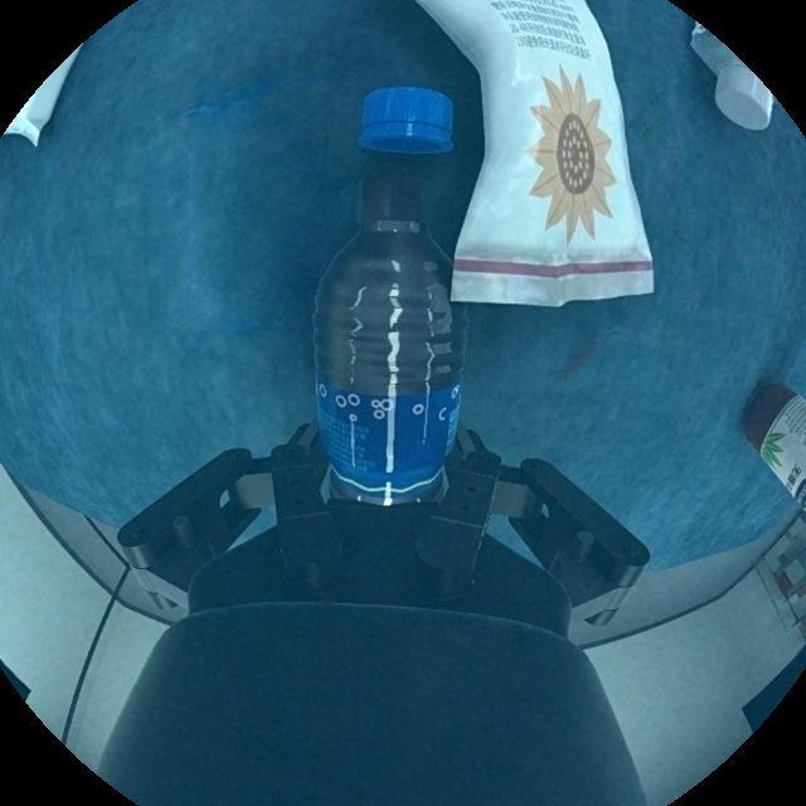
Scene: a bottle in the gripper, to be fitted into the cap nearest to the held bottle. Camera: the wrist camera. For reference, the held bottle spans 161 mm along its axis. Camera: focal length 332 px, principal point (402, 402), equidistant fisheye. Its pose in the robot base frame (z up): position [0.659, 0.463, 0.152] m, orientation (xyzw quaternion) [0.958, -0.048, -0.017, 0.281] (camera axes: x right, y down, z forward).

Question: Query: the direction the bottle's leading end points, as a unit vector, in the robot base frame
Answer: [0.14, 0.98, -0.12]

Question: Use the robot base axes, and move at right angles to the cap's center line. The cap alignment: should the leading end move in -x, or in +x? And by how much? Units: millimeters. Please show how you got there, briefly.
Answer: Move right ≈ 2.7 mm, along [0.99, -0.15, -0.02]
Move away from the camera ≈ 4.4 mm, along [-0.02, 0.01, -1.00]
x: 2.7 × 0.99 + 4.4 × -0.02 = 2.6 mm
So: 2.6 mm +x

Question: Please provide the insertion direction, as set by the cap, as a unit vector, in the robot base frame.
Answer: [0.15, 0.99, 0.00]

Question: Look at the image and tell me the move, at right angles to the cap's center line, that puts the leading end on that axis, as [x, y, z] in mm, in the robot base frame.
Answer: [2.6, -0.4, -4.4]

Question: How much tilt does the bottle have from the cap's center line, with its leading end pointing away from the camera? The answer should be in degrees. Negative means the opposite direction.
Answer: +7

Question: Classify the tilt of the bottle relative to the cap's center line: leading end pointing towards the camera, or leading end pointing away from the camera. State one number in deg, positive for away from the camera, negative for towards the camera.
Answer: +7

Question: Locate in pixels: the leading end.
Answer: (395, 183)

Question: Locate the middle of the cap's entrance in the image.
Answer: (405, 145)

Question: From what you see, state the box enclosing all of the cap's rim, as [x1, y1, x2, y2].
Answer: [369, 137, 441, 151]

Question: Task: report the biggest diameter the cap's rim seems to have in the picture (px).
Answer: 72

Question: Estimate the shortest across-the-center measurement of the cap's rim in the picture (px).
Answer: 13

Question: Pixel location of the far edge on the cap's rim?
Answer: (405, 151)

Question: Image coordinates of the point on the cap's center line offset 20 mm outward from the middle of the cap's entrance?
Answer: (402, 197)

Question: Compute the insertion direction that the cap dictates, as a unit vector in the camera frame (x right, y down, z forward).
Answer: [0.05, -0.84, -0.54]

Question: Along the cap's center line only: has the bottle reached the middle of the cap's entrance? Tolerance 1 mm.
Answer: No

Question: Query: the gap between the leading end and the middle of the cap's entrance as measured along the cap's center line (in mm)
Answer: 15.0

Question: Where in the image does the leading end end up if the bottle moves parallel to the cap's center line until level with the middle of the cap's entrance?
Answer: (398, 142)
